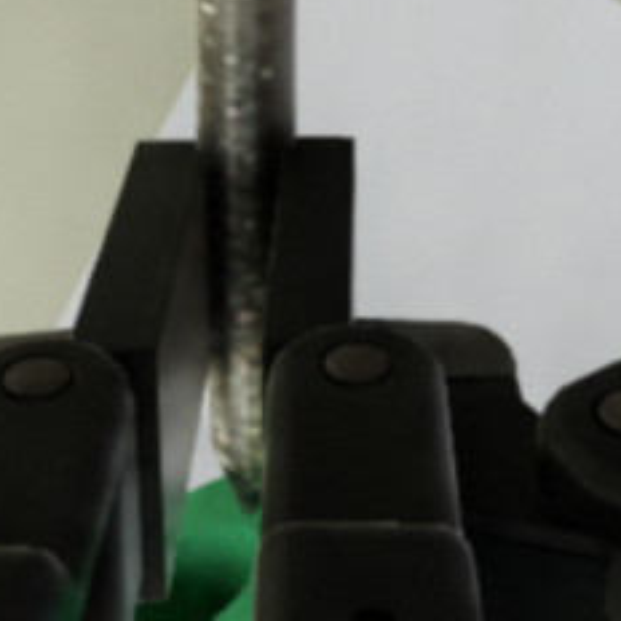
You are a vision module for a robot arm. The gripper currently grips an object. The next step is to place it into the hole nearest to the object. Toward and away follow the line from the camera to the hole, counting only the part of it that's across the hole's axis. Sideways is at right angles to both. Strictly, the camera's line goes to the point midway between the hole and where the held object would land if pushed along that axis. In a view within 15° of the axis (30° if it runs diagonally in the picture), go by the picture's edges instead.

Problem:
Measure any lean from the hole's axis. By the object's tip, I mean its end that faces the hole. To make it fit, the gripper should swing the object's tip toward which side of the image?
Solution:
Right
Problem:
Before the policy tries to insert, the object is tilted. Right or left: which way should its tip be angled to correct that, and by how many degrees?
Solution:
Right, 24 degrees
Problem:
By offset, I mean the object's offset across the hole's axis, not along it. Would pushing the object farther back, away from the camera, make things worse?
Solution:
Yes
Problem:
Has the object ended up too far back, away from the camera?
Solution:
Yes
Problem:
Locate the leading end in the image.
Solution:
(249, 511)
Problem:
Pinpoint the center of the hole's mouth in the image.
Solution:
(192, 580)
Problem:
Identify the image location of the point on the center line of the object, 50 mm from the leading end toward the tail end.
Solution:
(246, 35)
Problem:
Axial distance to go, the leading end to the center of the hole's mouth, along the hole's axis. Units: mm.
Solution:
1.1 mm
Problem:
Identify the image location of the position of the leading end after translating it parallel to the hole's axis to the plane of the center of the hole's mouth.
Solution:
(254, 520)
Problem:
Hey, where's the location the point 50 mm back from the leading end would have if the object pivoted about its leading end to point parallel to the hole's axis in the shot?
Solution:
(6, 86)
